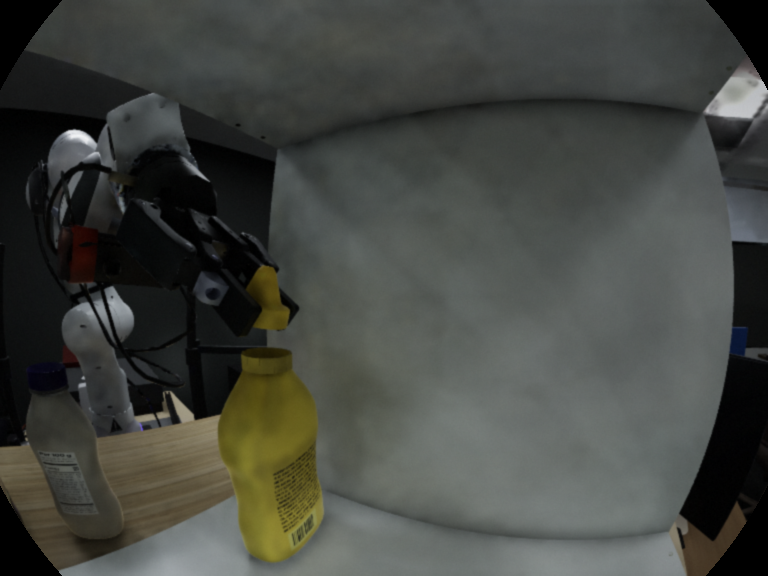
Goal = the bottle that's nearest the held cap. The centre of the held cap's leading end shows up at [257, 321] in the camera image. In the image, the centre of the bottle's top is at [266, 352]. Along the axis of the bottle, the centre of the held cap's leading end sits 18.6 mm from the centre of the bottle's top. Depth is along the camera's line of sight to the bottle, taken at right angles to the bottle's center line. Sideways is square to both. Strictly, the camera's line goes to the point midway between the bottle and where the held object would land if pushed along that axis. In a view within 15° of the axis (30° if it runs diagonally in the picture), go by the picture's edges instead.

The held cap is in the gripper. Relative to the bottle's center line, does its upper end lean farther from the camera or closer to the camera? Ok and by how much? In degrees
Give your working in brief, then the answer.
If it were straight, the held cap would be seen about 83° from end-on
It's seen about 78° from end-on
Its upper end leans 83 - 78 = 5° closer to the camera, so its lower end points farther from the camera
Answer: closer, 5 degrees
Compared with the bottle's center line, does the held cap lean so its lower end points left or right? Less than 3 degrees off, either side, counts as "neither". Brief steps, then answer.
Lower end at [257, 321]
30 mm back along its center line: [266, 274]
If it were straight, that would be at [258, 273]
The difference has a component of 7.9 px right
At about 1.56 px/mm, that's 7.9 / 1.56 = 5.1 mm
Its upper end leans asin(5.1 / 30) = 10° that way, so its lower end points left
Answer: left
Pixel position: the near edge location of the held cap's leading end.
[257, 328]
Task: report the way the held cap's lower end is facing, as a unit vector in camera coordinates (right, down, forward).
[-0.21, 0.98, 0.01]
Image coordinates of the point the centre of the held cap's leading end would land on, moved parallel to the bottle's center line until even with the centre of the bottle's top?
[258, 350]
